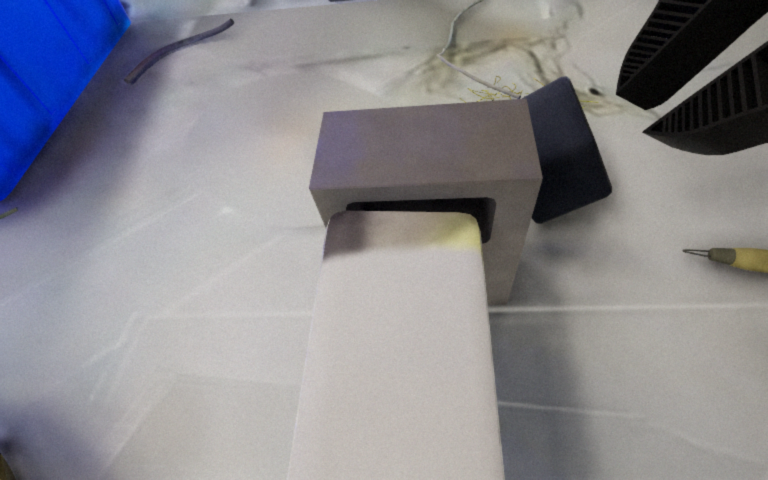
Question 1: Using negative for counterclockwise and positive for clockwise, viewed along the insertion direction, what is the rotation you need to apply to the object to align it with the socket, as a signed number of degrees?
-6°
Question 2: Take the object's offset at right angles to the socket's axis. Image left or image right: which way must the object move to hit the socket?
Image right
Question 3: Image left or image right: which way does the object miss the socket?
Image left
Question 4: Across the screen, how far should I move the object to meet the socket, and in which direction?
7.4 mm to the right
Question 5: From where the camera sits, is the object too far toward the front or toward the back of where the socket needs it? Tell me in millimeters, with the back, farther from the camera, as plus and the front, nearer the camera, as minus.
-3.3 mm
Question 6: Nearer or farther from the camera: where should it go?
farther
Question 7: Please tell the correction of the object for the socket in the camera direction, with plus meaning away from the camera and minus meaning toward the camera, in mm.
+3.3 mm
